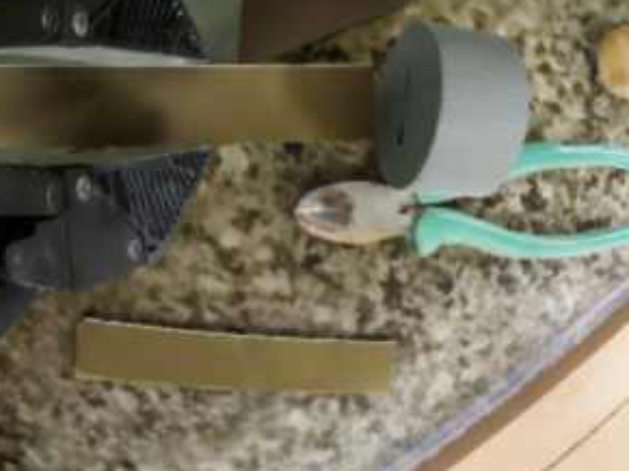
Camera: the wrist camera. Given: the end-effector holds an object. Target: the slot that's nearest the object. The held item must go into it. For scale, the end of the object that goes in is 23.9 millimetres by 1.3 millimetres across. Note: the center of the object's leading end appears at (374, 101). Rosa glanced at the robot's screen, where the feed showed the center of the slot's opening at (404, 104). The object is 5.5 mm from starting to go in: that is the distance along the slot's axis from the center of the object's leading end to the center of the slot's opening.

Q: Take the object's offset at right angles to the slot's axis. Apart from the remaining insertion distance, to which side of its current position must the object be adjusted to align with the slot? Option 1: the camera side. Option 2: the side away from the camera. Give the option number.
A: 1

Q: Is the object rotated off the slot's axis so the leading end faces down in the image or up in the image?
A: Up

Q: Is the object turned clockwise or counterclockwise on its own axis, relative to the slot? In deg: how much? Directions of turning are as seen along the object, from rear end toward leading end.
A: 0.0 degrees

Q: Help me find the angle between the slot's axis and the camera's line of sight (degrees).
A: 67.9 degrees

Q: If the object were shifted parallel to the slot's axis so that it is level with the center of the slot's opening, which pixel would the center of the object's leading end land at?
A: (390, 103)

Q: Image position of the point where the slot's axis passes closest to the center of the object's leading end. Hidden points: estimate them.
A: (388, 102)

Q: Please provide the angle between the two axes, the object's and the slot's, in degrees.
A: 9.1 degrees
